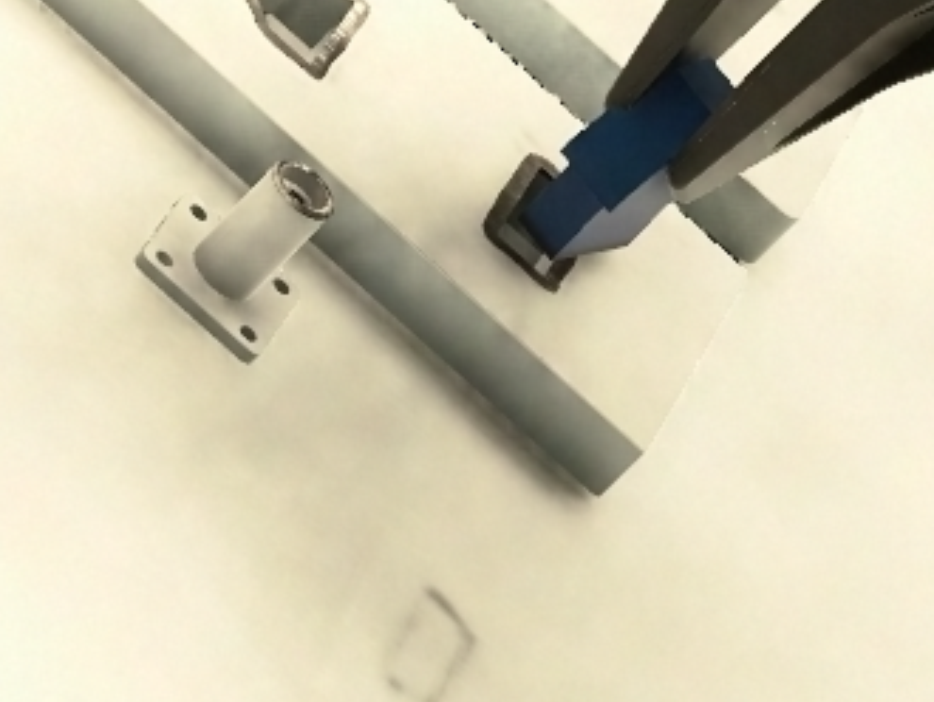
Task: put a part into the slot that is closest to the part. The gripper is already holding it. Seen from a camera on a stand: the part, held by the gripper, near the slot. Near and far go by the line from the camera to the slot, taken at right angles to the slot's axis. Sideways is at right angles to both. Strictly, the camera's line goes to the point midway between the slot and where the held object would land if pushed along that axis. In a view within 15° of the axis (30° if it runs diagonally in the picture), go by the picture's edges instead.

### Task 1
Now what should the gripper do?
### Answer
Tilt the part's back end 4° nearer to the camera, pivoting on its leading end. Twist it 23° anticlockwise, as seen from its back end. Shift the part 3.3 mm to the left and 0.9 mm further from the camera. Then guide it straight in.

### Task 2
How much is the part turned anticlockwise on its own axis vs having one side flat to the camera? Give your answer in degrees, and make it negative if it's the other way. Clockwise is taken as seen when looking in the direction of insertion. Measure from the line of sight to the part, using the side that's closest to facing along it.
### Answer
-17
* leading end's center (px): (572, 232)
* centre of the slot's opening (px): (542, 221)
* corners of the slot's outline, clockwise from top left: (540, 165), (588, 209), (544, 278), (495, 234)
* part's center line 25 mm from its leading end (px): (711, 89)
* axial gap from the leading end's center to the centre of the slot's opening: 2.2 mm
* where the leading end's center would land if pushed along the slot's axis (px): (560, 244)
